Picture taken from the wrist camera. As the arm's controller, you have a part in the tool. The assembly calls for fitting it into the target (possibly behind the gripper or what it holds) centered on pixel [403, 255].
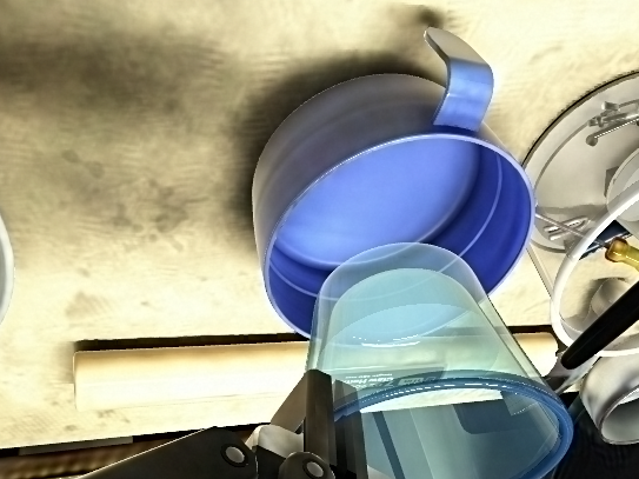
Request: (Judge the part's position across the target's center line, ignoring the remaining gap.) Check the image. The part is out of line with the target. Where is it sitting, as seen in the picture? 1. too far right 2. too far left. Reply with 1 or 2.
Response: 2
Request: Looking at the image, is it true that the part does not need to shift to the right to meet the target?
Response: No
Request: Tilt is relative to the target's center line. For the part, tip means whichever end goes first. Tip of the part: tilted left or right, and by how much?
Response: Right by 9°
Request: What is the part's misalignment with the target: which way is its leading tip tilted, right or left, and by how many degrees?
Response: Right, 9 degrees
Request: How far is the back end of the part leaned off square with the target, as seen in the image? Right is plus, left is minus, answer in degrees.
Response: -9°
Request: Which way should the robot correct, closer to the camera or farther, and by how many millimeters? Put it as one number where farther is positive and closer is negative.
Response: +22 mm
